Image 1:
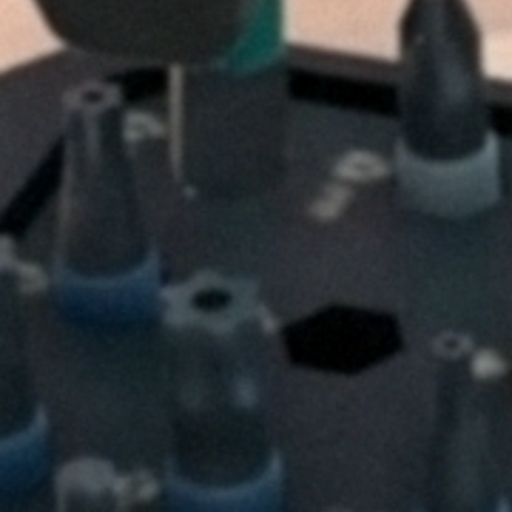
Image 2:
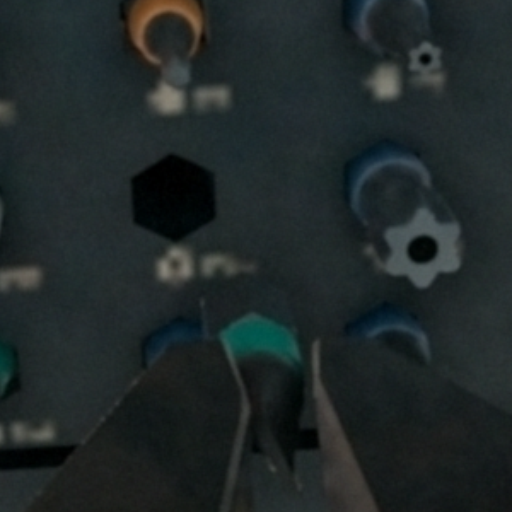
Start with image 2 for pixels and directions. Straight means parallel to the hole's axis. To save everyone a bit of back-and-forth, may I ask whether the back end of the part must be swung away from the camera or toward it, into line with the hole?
Away
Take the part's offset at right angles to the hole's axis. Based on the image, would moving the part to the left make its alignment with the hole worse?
No
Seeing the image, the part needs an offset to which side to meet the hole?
The left
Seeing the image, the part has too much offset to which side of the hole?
The right
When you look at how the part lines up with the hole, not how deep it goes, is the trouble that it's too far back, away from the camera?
Yes
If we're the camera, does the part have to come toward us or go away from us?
toward us
